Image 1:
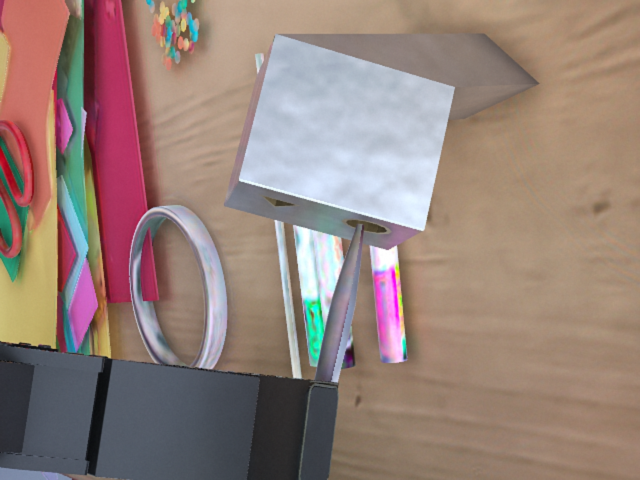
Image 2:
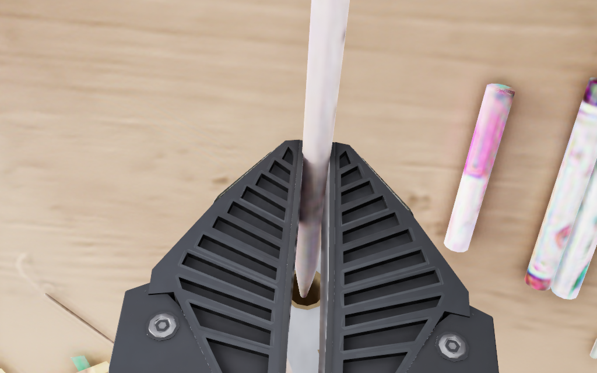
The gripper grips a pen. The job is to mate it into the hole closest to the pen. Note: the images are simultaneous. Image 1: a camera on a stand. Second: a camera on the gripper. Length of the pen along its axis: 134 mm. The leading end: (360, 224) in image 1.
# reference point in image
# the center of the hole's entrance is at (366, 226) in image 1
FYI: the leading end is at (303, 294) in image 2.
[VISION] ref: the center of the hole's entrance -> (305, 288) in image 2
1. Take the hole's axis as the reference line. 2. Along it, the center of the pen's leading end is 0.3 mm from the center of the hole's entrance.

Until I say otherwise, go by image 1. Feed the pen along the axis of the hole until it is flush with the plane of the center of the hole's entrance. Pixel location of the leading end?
(360, 223)

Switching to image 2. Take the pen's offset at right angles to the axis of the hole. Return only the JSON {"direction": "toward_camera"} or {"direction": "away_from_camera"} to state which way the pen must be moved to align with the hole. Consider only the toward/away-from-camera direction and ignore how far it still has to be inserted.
{"direction": "away_from_camera"}

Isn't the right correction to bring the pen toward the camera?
No

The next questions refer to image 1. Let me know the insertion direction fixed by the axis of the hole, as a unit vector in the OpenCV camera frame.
[0.22, -0.95, 0.20]

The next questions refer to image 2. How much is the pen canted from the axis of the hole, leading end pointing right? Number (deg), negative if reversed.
1

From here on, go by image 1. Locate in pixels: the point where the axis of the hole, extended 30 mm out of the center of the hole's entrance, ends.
(343, 329)

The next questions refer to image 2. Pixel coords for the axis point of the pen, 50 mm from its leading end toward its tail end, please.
(311, 207)

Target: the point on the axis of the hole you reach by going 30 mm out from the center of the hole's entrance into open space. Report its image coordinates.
(311, 240)

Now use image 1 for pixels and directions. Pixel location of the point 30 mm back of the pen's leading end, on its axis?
(337, 328)

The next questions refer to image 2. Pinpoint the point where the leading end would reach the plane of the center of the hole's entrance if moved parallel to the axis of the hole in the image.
(303, 295)

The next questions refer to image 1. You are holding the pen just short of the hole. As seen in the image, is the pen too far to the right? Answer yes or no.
No

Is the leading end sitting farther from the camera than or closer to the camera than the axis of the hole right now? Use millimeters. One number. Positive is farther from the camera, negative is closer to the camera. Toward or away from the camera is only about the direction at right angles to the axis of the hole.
-1.7

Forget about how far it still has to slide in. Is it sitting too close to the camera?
Yes
